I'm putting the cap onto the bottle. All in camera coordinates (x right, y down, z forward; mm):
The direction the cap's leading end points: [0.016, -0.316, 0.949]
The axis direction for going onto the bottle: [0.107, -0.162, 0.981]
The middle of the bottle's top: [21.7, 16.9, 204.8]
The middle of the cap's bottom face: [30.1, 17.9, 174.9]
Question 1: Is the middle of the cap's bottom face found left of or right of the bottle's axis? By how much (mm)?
right, 11.5 mm

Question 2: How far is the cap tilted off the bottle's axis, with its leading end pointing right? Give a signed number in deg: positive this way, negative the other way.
-5

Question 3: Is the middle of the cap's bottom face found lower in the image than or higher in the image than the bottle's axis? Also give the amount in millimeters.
higher, 3.8 mm

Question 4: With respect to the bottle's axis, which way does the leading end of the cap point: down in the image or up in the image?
up
